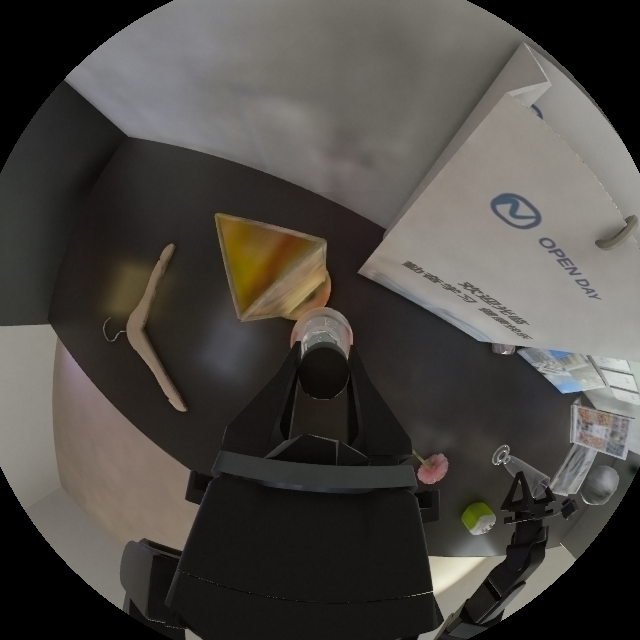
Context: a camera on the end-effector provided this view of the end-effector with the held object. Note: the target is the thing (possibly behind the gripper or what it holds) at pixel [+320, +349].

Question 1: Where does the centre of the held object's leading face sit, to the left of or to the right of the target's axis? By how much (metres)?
0.0027 m right
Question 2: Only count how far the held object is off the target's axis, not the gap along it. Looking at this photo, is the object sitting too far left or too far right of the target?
It's sitting too far right.
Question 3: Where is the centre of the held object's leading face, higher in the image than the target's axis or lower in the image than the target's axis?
Lower
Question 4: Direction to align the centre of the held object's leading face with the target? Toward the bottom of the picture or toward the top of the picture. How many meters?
0.0069 m up
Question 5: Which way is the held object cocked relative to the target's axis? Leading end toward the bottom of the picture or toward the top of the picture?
Up
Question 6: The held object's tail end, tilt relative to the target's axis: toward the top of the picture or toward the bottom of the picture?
Down
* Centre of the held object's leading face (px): (323,367)
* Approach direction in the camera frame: [0.02, -0.02, 1.00]
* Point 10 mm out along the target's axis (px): (320,351)
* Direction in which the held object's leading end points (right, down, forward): [0.03, -0.11, 0.99]
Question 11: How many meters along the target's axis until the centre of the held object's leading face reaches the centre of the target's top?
Unclear when looking along the axis: probably 0.0140 to 0.0340 m. A side view would settle it.
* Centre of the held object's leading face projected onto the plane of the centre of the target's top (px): (324,358)
